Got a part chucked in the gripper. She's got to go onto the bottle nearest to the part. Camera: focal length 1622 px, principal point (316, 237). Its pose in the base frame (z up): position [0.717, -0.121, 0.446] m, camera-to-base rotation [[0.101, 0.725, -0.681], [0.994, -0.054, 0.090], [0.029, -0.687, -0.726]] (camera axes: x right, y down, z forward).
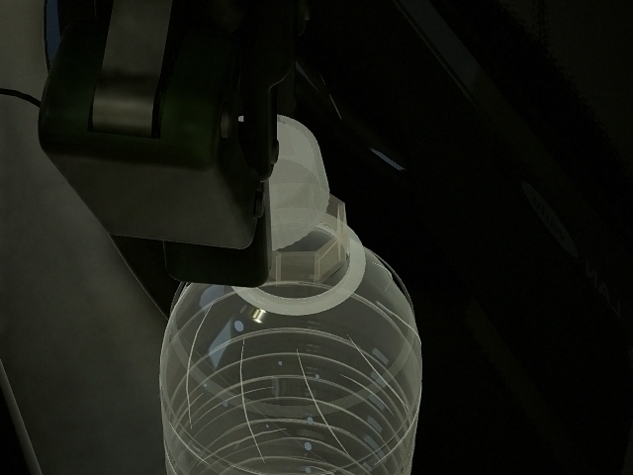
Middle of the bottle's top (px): (295, 218)
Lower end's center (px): (263, 201)
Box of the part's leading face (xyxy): [197, 152, 330, 253]
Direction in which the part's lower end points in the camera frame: [0.15, 0.64, 0.75]
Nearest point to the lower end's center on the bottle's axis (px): (296, 202)
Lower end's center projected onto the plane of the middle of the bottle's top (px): (263, 217)
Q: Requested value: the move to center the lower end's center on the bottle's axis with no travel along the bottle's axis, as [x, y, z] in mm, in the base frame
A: [0.8, 7.0, 0.0]
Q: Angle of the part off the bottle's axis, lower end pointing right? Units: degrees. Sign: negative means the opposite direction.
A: +10
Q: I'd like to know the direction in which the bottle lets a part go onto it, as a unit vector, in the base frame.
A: [0.00, 0.00, -1.00]
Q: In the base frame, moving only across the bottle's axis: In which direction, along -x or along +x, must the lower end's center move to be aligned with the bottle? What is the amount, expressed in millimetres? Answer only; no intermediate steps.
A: +x, 0.8 mm
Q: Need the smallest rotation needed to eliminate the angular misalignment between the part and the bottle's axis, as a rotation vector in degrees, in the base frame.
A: [-10, -2, 0]
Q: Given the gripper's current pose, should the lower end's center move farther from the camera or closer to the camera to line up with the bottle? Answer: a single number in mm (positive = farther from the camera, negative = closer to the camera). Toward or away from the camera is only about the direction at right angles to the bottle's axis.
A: -0.1
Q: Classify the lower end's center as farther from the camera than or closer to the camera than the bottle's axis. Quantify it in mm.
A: Farther, 0.1 mm
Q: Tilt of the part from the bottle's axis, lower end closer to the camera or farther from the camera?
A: Farther
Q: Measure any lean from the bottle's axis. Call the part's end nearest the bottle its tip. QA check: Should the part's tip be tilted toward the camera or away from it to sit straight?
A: The tip should be tilted 3° toward the camera.
